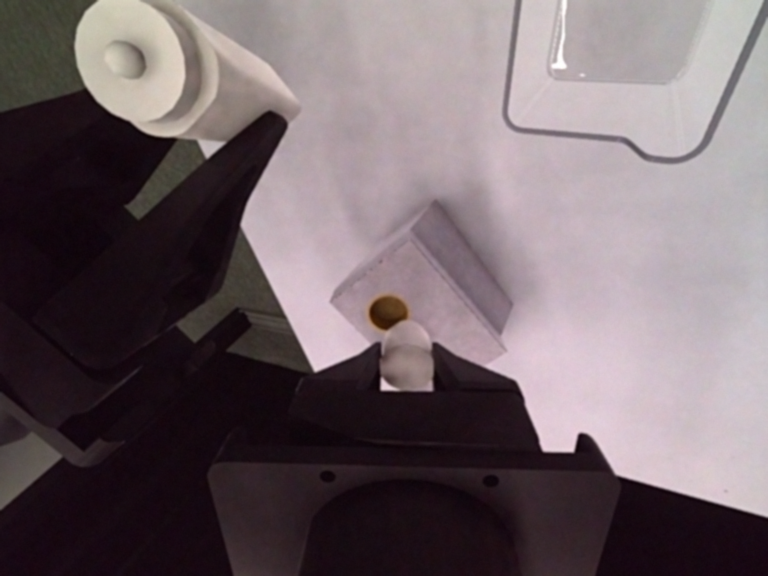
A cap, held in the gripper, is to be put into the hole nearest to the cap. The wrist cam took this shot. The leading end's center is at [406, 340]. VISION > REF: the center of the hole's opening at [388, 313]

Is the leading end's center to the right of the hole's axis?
yes
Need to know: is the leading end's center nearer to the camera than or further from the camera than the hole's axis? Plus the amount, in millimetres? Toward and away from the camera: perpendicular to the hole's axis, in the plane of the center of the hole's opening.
4.1 mm nearer
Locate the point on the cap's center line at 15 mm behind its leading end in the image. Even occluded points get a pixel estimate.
[407, 355]
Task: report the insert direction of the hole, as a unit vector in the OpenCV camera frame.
[0.05, -0.40, 0.91]
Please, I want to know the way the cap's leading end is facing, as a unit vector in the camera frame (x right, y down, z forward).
[0.05, -0.39, 0.92]
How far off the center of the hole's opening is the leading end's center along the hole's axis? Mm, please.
37.7 mm
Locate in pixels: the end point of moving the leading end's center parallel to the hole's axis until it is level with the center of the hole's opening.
[406, 308]
